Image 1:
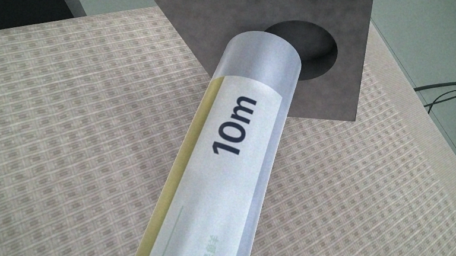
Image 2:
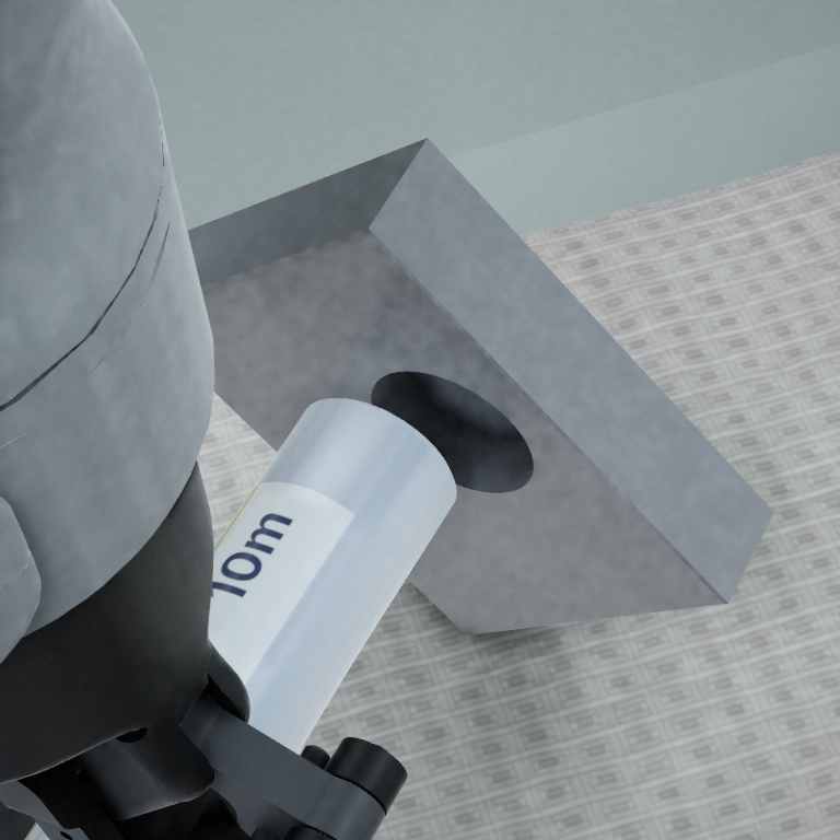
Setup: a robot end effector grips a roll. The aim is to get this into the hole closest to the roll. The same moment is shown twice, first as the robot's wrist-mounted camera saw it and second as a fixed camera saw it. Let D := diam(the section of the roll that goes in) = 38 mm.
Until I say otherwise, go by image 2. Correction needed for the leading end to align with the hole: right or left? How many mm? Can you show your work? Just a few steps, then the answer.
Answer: Leading end at (382, 452), hole at (451, 433)
Gap along the axis ≈ 8.0 mm
Pushed straight in, it lands at (399, 425)
Its miss has a component of 48.9 px left
Scale that way ≈ 4.61 px/mm
Offset = 48.9 / 4.61 = 10.6 mm
Answer: Right, 10.6 mm
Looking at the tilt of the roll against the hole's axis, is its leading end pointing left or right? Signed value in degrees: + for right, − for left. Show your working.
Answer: Leading end at (382, 452)
50 mm back along its center line: (267, 632)
If it were straight, that would be at (271, 634)
The difference has a component of 3.9 px left
At about 4.84 px/mm, that's 3.9 / 4.84 = 0.8 mm
Its tail end leans asin(0.8 / 50) = 1° that way, so its leading end points right
Answer: 1
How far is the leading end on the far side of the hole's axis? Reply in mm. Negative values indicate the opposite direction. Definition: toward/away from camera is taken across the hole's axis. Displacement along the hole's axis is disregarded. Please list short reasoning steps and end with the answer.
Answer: Image 2: leading end at (382, 452), hole at (451, 433)
Image 1: leading end at (262, 61), hole at (293, 55)
Let g be the gap along the axis, d the offset away from image 2's camera, and s the offset to the right in image 2
s ≈ -10.6 mm
In image 2 it looks 11.3 mm out along the axis: 0.87 g + 0.5 d + 0.01 s = 11.3
In image 1 it looks -13.9 mm across the axis (right is positive): -0.68 d + 0.73 s = -13.9
Solving: g = 7.9 mm, d = 9.1 mm
Answer: 9.1
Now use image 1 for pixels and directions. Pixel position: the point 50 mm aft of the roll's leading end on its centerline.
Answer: (229, 154)
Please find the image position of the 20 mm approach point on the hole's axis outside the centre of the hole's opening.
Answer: (284, 87)
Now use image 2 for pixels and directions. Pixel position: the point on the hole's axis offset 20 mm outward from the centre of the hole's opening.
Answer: (409, 504)
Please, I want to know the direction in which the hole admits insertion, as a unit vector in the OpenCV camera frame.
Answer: [0.45, -0.74, 0.50]
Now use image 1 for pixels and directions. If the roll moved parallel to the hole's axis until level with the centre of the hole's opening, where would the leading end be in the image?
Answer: (266, 49)
